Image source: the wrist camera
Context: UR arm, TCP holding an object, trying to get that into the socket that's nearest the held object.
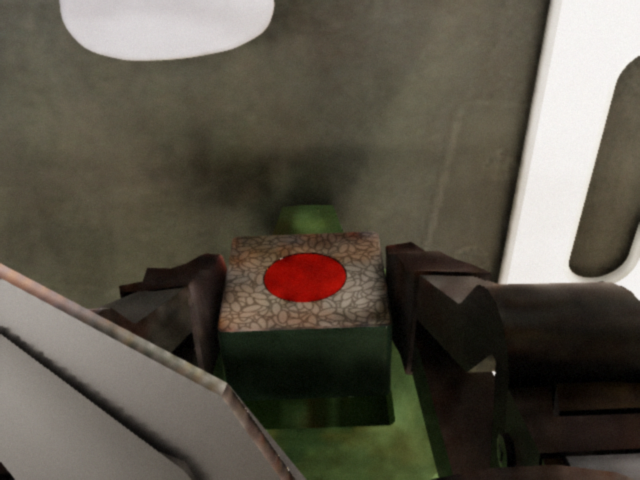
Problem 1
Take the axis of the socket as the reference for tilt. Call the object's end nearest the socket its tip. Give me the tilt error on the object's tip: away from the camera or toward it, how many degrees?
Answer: Toward the camera, 4°
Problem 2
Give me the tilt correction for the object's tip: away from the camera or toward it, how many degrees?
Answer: Away from the camera, 4°
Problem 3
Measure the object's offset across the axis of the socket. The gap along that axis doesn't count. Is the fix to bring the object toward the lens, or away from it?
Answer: Toward the lens, 4.3 mm.
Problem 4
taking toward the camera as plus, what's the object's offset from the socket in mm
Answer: -4.3 mm
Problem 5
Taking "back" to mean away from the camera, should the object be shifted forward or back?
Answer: forward
